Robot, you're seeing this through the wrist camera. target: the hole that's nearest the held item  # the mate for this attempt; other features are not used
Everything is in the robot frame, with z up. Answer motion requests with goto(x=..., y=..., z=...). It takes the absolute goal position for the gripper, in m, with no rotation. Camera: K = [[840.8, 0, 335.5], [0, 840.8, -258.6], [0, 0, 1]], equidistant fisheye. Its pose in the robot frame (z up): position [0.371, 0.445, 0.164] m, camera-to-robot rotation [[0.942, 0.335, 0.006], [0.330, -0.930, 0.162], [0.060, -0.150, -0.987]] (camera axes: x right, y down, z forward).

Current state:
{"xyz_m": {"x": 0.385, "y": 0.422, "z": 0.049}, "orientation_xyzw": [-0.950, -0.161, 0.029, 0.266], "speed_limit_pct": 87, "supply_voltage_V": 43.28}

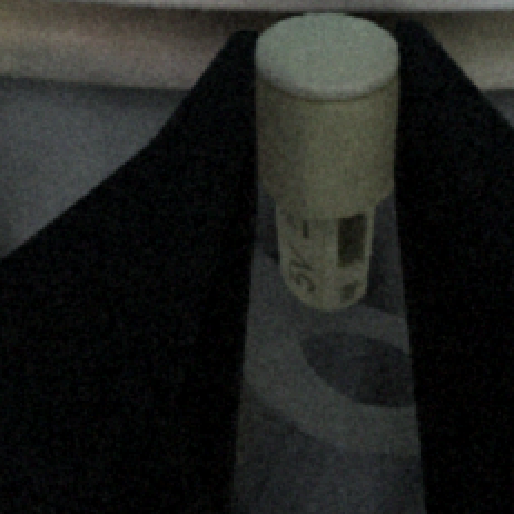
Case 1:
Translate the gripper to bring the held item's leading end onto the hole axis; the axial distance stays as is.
goto(x=0.397, y=0.422, z=0.050)
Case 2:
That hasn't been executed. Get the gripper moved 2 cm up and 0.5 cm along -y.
goto(x=0.385, y=0.417, z=0.069)
